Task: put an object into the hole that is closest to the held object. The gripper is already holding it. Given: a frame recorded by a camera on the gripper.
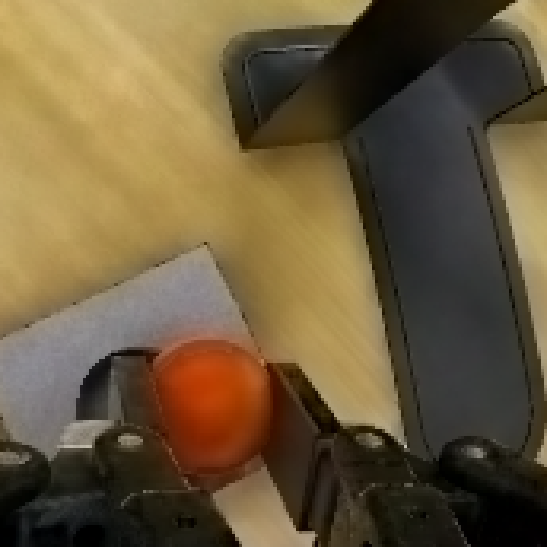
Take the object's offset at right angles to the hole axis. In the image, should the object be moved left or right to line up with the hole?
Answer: Left
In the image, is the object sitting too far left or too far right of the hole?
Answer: Right
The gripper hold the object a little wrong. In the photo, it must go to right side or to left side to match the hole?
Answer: Left side
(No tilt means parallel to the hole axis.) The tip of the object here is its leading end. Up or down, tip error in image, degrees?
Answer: Up 6°
